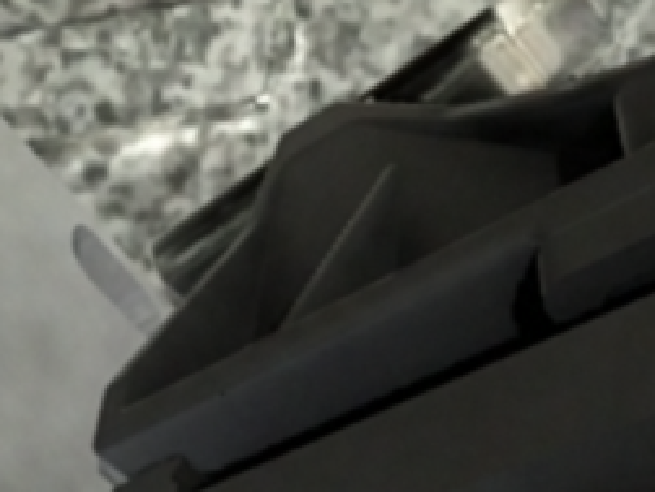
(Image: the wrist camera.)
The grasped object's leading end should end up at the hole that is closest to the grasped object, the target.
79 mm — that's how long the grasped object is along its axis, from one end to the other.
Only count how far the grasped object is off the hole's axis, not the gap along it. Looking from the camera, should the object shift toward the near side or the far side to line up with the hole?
Far side
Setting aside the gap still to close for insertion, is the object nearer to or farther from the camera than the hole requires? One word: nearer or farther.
nearer
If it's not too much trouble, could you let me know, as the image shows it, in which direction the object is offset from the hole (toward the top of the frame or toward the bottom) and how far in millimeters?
Toward the bottom of the frame, 7.6 mm
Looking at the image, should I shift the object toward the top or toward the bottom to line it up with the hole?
Shift it toward the top of the image.
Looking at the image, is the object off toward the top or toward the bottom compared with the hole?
It's off toward the bottom of the image.
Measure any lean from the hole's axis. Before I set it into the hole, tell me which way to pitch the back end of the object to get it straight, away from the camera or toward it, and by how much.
Away from the camera by 6°
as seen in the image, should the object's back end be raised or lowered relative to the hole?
it should be lowered.
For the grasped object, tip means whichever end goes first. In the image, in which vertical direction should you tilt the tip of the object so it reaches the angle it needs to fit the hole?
Up
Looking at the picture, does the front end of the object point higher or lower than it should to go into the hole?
lower
